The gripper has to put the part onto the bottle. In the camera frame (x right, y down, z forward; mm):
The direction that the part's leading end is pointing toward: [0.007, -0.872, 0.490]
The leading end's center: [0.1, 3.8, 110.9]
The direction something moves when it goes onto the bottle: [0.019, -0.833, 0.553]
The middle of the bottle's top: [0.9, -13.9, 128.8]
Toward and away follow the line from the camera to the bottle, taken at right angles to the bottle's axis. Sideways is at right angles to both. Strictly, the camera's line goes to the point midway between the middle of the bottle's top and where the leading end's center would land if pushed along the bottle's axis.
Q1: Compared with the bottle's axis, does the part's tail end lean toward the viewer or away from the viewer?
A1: away
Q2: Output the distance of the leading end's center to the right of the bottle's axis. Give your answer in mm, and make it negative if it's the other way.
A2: 0
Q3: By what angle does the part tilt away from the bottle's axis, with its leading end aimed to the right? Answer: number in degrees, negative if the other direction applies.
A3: -1
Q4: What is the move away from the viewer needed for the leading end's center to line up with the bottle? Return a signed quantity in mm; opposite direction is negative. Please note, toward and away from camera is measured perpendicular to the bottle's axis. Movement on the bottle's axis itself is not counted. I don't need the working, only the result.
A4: 5
